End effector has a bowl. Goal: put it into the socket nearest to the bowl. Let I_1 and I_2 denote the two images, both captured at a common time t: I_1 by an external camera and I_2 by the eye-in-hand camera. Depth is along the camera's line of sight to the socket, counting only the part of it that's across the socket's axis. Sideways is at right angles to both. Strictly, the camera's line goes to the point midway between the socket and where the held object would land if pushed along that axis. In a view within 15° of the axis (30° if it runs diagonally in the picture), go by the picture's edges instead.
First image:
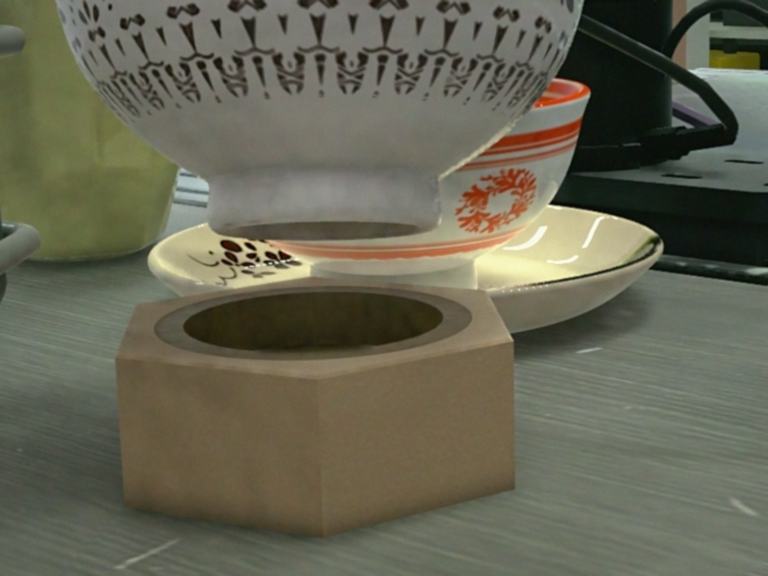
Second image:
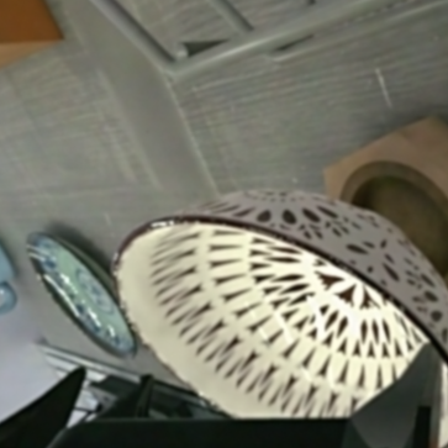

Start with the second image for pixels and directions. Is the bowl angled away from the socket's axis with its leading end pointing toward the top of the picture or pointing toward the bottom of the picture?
up
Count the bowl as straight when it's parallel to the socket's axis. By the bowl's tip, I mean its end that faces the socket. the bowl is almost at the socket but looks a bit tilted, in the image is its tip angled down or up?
its tip is angled up.
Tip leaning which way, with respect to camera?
Away from the camera.
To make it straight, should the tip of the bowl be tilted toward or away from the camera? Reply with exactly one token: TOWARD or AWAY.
TOWARD
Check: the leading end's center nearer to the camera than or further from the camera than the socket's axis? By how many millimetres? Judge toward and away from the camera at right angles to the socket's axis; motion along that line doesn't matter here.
further, 3.6 mm
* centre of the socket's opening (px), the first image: (313, 319)
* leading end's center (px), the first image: (324, 231)
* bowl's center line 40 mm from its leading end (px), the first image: (322, 40)
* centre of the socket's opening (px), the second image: (399, 236)
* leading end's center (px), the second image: (365, 255)
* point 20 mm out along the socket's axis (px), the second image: (371, 256)
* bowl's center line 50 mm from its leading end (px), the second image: (305, 347)
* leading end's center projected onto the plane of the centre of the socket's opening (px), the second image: (392, 236)
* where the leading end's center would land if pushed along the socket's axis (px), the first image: (327, 322)
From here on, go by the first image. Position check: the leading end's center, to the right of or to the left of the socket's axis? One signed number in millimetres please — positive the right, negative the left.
3.0
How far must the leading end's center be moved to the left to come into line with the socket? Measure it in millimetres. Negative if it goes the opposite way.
3.0
